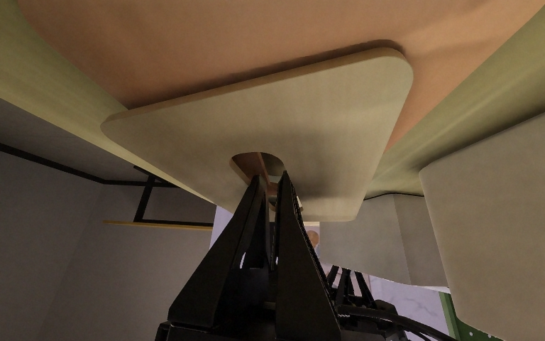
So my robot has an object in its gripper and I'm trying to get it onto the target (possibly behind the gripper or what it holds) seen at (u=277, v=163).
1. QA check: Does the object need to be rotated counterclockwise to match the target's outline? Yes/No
No

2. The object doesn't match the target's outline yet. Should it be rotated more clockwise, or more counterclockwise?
It should be rotated more clockwise.

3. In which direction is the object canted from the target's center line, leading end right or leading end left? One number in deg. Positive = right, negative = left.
+0.5

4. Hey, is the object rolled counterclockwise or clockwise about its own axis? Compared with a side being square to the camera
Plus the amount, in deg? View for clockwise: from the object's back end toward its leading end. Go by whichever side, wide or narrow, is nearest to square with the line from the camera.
17.0° counterclockwise

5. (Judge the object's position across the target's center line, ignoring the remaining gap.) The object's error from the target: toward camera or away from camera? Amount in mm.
Away from camera, 12.2 mm.

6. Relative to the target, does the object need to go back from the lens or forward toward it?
Forward toward the lens, 12.2 mm.

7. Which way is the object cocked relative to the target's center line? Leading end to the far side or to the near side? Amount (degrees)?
7.9° to the far side
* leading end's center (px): (275, 187)
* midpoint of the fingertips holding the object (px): (275, 179)
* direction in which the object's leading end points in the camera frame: [0.07, -0.87, 0.49]
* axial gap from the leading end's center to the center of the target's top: 12.6 mm
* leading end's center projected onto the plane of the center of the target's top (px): (276, 170)
